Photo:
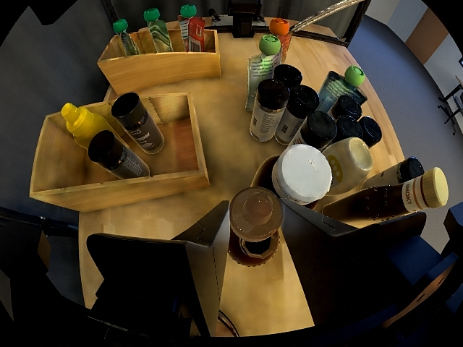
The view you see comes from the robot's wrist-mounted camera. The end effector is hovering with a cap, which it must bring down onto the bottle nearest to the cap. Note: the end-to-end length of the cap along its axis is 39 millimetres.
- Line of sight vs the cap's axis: 14°
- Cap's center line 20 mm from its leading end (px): (257,209)
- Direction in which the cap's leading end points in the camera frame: [0.02, 0.45, 0.89]
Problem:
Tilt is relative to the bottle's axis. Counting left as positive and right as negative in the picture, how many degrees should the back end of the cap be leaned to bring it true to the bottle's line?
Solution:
-2°
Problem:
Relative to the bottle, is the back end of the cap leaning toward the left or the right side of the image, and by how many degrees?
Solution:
Toward the left side, 2 degrees
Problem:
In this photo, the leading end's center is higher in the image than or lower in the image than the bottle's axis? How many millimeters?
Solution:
Higher, 16.2 mm
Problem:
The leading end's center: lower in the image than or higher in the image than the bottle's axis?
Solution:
Higher
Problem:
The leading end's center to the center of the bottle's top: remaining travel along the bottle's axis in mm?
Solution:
Unclear from nearly end-on: about 13 to 27 mm. A look from the side would help.
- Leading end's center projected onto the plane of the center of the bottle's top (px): (250,219)
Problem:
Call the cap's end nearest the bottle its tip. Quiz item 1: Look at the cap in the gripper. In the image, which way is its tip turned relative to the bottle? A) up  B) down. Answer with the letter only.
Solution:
B
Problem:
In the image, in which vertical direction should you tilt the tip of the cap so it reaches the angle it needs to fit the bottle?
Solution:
Up
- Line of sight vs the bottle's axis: 10°
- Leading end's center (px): (253,218)
